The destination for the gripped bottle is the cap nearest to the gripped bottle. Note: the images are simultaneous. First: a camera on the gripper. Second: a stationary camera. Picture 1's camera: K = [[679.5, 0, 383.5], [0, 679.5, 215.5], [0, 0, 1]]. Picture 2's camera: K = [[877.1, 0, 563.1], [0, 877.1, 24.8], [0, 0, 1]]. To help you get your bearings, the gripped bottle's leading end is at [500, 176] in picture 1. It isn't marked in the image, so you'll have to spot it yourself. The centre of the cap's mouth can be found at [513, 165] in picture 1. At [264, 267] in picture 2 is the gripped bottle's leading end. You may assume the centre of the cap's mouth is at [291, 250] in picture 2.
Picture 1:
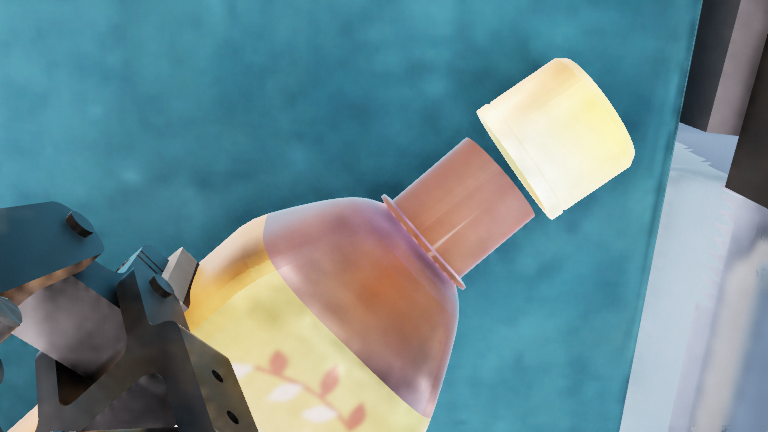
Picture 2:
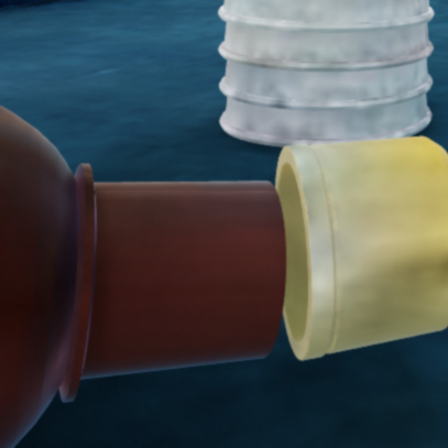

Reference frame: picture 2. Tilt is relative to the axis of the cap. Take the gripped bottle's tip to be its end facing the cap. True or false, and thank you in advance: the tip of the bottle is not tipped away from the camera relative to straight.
False

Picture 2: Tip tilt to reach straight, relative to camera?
7° toward the camera.

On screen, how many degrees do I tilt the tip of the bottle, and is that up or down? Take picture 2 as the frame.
5°, up

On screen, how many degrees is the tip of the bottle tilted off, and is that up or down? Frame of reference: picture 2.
5°, down

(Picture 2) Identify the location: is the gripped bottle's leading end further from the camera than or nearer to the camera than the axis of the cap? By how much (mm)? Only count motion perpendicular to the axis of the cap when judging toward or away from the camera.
0 mm
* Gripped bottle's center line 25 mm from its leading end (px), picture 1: [421, 244]
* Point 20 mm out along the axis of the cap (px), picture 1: [443, 213]
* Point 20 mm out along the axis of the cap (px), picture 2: [142, 272]
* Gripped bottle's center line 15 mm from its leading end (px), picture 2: [152, 275]
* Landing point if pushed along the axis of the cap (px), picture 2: [292, 263]
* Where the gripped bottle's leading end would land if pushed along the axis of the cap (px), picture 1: [514, 166]
